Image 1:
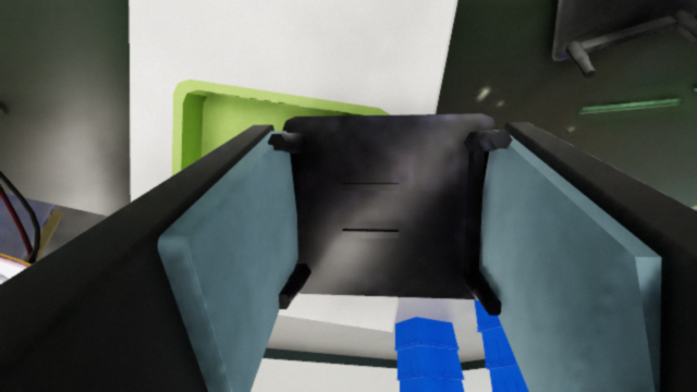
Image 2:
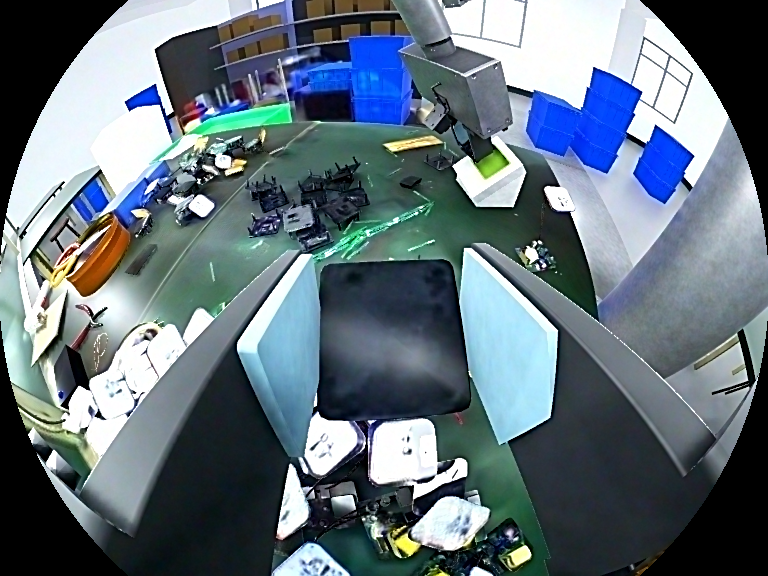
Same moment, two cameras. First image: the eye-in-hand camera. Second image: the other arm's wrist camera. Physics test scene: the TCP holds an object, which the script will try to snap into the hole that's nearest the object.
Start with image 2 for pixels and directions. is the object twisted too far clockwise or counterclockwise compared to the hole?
counterclockwise
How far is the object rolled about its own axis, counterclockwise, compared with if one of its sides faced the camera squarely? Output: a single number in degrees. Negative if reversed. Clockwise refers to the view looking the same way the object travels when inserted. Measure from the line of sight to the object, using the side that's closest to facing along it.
8
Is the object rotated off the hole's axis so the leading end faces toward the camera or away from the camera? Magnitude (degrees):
away, 4°
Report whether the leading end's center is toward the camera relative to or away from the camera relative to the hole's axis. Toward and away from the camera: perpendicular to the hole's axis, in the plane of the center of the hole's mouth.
away
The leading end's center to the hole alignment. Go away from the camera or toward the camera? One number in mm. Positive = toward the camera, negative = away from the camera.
27
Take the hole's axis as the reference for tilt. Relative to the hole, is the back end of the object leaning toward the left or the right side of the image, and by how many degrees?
Toward the left side, 4 degrees
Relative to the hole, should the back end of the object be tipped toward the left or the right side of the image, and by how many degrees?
Toward the right side, 4 degrees
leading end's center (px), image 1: (384, 207)
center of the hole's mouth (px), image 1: (275, 190)
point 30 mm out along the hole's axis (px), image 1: (228, 227)
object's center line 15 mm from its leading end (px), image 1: (385, 221)
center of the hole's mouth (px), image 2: (489, 161)
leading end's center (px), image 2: (477, 147)
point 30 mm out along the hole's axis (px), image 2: (481, 148)
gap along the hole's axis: 11 mm
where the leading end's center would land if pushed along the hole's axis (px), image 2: (480, 151)
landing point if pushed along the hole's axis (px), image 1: (381, 196)
